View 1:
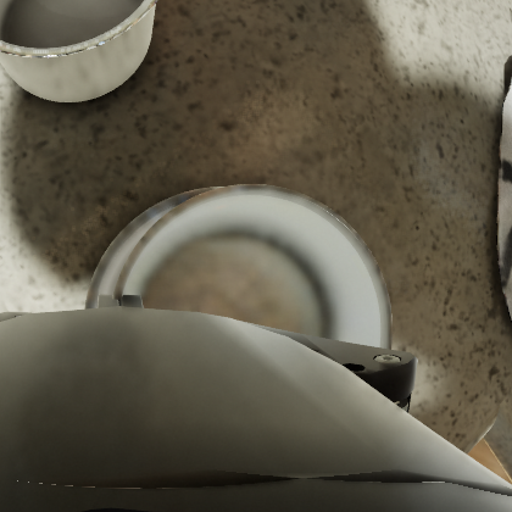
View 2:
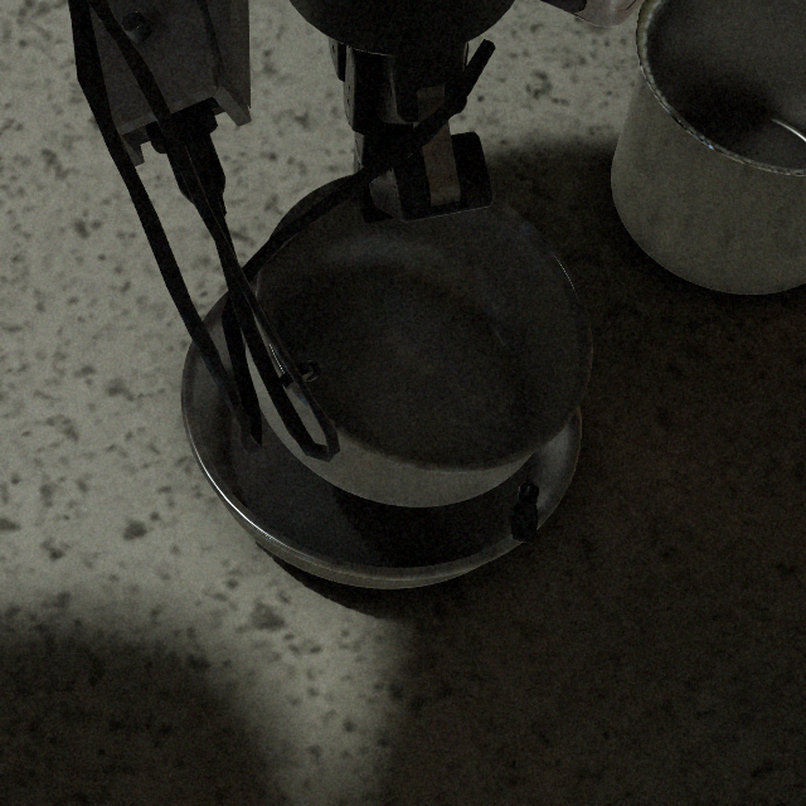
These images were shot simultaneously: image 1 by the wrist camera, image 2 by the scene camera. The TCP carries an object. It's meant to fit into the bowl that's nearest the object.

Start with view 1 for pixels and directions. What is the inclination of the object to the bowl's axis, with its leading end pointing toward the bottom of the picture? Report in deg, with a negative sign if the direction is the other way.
7

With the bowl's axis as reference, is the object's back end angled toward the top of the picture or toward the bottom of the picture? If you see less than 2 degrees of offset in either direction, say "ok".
Up

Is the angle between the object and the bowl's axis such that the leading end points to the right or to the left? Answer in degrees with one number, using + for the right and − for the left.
-6

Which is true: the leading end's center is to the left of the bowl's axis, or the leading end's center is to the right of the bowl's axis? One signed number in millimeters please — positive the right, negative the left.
-0.4
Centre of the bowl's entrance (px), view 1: (228, 327)
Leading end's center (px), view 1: (232, 330)
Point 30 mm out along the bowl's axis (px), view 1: (241, 336)
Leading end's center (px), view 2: (388, 382)
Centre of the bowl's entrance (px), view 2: (383, 403)
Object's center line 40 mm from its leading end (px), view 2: (425, 319)
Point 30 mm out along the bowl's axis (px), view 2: (397, 351)
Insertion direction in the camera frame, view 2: [-0.15, 0.56, 0.81]
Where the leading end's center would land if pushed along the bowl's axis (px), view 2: (383, 402)
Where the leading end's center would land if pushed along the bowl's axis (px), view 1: (227, 327)

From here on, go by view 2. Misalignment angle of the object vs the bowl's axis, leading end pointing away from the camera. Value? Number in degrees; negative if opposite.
2

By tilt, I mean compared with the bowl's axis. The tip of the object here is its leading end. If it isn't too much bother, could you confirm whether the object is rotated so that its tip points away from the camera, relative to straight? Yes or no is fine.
Yes
